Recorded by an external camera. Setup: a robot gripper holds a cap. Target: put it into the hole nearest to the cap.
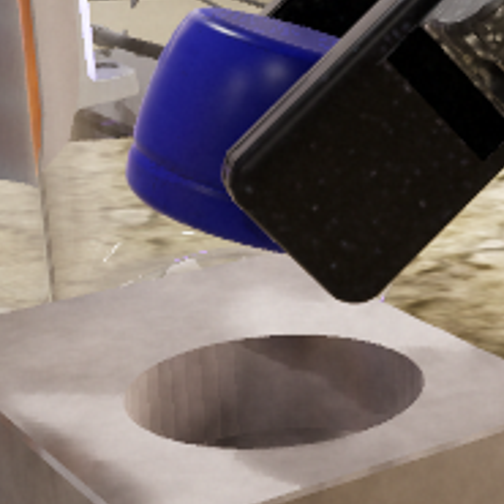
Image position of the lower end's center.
(250, 218)
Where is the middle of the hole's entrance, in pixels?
(275, 386)
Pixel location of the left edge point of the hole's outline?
(123, 398)
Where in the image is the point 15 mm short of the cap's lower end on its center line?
(283, 97)
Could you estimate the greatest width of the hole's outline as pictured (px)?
301
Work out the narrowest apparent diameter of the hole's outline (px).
113
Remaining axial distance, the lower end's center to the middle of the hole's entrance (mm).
21.8 mm
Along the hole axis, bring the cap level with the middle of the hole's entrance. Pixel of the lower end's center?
(261, 390)
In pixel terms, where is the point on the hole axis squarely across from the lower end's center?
(265, 216)
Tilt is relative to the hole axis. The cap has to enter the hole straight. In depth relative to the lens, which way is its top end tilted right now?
Away from the lens
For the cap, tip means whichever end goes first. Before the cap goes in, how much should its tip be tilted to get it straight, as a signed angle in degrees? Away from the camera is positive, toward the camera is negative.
+3°
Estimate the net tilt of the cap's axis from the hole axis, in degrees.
18
